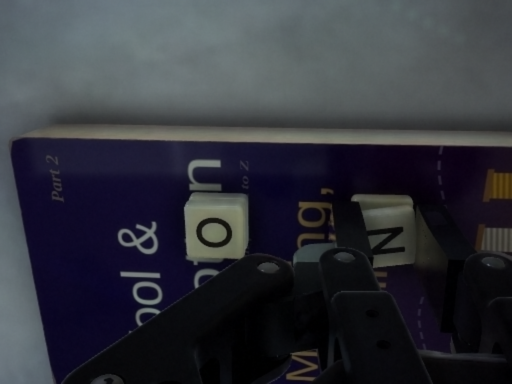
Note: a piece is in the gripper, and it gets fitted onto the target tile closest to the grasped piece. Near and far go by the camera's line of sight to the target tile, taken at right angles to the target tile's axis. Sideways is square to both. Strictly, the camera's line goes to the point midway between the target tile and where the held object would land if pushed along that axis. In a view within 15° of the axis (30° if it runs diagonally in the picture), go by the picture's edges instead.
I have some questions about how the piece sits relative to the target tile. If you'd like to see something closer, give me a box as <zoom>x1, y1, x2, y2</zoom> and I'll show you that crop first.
<zoom>330, 170, 450, 290</zoom>
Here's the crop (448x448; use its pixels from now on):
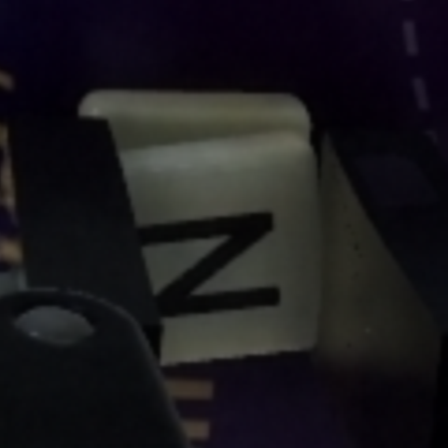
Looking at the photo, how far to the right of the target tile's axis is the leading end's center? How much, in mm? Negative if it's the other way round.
0.1
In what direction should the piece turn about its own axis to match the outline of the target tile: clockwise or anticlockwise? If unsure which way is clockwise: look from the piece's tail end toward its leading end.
Clockwise
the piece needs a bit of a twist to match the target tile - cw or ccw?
cw
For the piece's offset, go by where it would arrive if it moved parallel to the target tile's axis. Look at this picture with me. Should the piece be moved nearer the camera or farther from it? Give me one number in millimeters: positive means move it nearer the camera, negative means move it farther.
+2.4 mm
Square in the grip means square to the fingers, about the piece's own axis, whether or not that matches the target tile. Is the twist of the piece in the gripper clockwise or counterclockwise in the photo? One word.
counterclockwise
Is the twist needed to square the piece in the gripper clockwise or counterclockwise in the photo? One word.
clockwise
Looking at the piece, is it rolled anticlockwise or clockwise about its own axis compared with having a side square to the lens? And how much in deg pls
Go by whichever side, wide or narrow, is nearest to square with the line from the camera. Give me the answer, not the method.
Clockwise, 10°
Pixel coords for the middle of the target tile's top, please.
(190, 212)
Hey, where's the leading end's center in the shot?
(202, 241)
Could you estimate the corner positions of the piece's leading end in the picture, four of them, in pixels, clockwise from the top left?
(77, 154), (308, 125), (323, 325), (101, 350)
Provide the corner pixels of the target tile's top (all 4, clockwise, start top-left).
(83, 107), (316, 111), (294, 314), (71, 309)
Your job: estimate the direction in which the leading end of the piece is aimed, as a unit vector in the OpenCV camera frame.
[0.09, -0.38, 0.92]
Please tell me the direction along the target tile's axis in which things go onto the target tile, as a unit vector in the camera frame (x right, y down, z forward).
[0.07, -0.37, 0.93]
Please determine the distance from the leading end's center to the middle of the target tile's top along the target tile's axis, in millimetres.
1.0 mm
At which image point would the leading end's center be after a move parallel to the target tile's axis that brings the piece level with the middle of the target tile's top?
(200, 236)
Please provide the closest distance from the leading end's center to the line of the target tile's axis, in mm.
2.4 mm
